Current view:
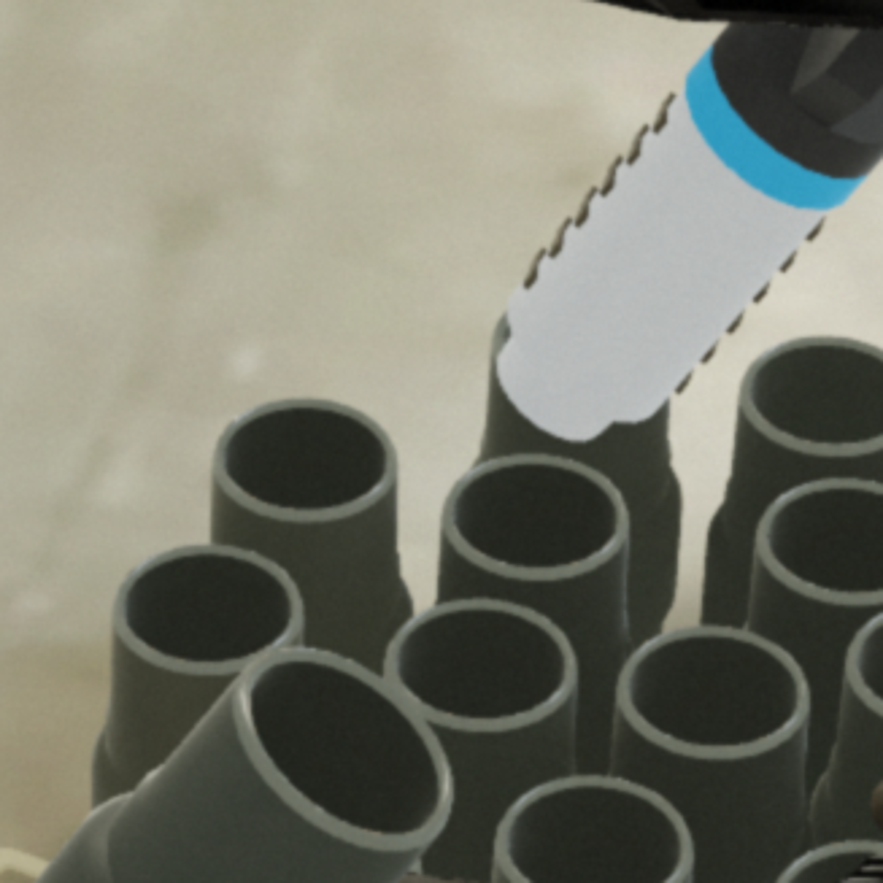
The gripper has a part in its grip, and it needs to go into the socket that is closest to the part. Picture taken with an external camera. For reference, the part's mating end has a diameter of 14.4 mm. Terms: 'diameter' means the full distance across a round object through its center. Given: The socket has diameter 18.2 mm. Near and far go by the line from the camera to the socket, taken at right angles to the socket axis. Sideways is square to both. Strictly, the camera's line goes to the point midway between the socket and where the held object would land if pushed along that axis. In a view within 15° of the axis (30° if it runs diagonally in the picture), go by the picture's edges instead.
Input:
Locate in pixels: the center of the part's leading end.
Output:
[550, 392]
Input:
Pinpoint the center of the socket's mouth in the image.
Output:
[348, 742]
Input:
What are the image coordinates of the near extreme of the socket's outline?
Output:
[305, 794]
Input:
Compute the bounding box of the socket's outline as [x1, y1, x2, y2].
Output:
[252, 655, 444, 831]
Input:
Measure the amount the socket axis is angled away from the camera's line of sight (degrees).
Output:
54 degrees
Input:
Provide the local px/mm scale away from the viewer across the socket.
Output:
7.2
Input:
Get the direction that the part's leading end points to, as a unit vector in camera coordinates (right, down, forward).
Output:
[-0.55, 0.63, 0.54]
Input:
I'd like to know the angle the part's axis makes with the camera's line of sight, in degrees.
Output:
58 degrees
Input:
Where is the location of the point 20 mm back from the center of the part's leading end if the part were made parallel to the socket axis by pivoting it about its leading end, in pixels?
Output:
[689, 223]
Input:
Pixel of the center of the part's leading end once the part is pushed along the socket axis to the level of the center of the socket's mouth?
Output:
[291, 705]
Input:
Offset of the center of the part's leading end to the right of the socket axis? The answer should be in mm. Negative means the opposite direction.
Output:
-5.6
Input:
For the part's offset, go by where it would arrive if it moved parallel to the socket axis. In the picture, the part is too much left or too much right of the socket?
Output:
Too much left
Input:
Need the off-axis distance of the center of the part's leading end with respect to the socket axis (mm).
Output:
5.7 mm
